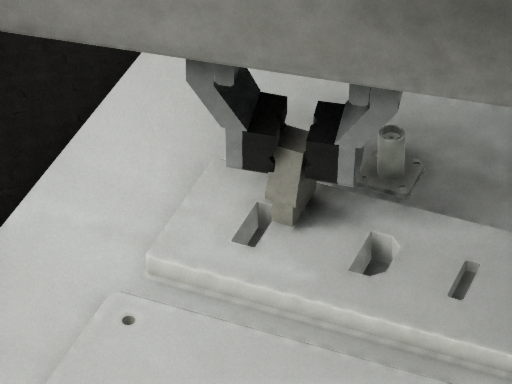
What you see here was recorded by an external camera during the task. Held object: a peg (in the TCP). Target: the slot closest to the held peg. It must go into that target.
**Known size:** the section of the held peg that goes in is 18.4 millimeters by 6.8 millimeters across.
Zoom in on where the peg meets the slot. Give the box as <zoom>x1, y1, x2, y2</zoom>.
<zoom>160, 60, 390, 290</zoom>
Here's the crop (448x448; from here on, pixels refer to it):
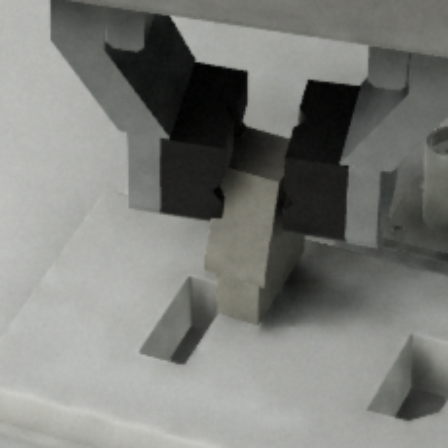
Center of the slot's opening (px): (186, 319)
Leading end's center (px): (261, 281)
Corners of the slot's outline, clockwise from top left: (189, 275), (235, 286), (184, 365), (137, 352)
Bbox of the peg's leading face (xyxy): [216, 238, 304, 325]
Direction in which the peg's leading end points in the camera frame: [0.00, 0.74, 0.68]
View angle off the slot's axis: 50 deg
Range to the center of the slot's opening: 57.1 cm
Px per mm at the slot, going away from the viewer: 4.3
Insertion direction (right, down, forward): [0.02, 0.77, 0.64]
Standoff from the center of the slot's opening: 2.1 mm
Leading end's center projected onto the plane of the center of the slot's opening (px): (261, 292)
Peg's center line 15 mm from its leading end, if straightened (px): (259, 204)

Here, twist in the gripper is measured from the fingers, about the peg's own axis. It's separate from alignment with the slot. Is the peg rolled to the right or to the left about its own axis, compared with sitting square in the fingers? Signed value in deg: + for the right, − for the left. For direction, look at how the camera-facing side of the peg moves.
-12

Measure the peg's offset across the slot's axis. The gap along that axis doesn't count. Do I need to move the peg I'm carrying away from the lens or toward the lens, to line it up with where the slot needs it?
I need to move it toward the lens.

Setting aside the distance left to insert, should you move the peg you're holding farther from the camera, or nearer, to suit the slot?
Nearer

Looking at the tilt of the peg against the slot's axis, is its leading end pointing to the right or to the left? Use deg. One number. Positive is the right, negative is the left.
-1

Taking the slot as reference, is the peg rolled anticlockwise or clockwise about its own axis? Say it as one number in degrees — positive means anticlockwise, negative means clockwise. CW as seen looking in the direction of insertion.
0

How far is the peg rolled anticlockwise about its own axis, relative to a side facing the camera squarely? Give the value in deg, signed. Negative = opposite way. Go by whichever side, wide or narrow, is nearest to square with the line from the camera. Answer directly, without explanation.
-22

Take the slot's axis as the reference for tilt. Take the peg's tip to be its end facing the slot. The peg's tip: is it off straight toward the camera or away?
Away, by 3°.
